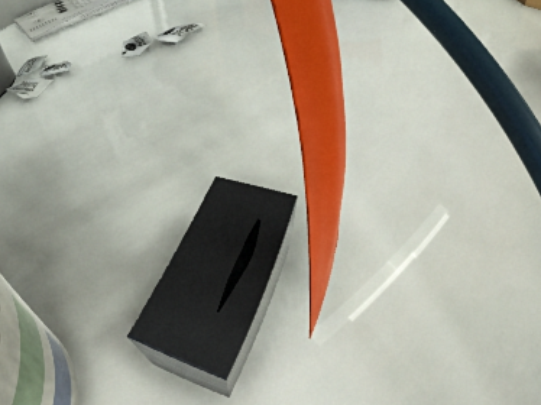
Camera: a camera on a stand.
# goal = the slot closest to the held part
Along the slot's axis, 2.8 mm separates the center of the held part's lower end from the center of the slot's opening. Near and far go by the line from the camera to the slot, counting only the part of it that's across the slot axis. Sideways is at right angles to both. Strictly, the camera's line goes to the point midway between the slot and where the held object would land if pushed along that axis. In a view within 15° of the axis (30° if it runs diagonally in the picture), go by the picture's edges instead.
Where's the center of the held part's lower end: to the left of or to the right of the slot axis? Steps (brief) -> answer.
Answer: Lower end at (326, 285), slot at (242, 263)
Gap along the axis ≈ 2.8 mm
Pushed straight in, it lands at (323, 291)
Its miss has a component of 86.1 px to the right
Scale that way ≈ 4.25 px/mm
Offset = 86.1 / 4.25 = 20.3 mm
Answer: Right
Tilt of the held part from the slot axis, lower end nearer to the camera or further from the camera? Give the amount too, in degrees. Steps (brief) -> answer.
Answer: If it were straight, the held part would be seen about 28° from end-on
It's seen about 28° from end-on
Its top leans 28 - 28 = 0°
Answer: 0°
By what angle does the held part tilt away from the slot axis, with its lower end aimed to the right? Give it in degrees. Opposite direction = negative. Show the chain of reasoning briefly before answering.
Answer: Lower end at (326, 285)
50 mm back along its center line: (320, 74)
If it were straight, that would be at (392, 81)
The difference has a component of 71.9 px to the left
At about 8.33 px/mm, that's 71.9 / 8.33 = 8.6 mm
Its top leans asin(8.6 / 50) = 10° that way, so its lower end points to the right
Answer: 10
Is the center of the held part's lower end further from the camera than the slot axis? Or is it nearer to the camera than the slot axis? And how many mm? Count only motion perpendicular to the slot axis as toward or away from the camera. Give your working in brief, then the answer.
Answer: Lower end at (326, 285), slot at (242, 263)
Gap along the axis ≈ 2.8 mm
Pushed straight in, it lands at (323, 291)
Its miss has a component of 13.2 px nearer to the camera
Scale that way ≈ 3.88 px/mm
Offset = 13.2 / 3.88 = 3.4 mm
Answer: Nearer, 3.4 mm
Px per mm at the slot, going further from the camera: 3.7
